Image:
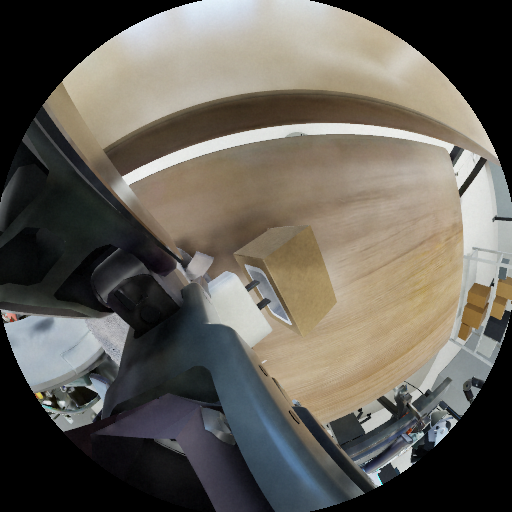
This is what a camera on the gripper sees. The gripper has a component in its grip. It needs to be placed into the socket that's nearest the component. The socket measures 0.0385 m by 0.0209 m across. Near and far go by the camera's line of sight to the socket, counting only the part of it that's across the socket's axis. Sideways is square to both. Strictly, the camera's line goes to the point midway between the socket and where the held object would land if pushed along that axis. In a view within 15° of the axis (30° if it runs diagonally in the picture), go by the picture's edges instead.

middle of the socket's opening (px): (268, 295)
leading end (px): (262, 290)
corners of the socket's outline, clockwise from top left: (246, 268), (263, 273), (289, 322), (272, 311)
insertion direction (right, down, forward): [0.76, -0.54, 0.36]
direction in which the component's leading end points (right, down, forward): [0.77, -0.54, 0.34]
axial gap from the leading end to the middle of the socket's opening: 5.0 mm
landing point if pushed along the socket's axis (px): (269, 285)

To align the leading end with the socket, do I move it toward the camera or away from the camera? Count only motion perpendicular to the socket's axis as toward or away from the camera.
away

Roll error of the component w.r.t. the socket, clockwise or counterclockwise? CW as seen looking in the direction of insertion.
counterclockwise

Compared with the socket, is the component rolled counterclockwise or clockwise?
counterclockwise

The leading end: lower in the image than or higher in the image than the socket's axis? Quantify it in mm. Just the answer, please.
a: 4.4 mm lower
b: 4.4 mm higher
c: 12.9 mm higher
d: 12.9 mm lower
b

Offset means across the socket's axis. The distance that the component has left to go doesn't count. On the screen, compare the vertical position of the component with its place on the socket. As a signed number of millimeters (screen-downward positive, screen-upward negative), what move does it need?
+4.4 mm

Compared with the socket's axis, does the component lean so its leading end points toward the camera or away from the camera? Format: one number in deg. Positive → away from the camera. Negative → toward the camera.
-0.6

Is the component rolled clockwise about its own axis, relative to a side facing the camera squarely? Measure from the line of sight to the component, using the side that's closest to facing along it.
yes
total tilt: 0.8°
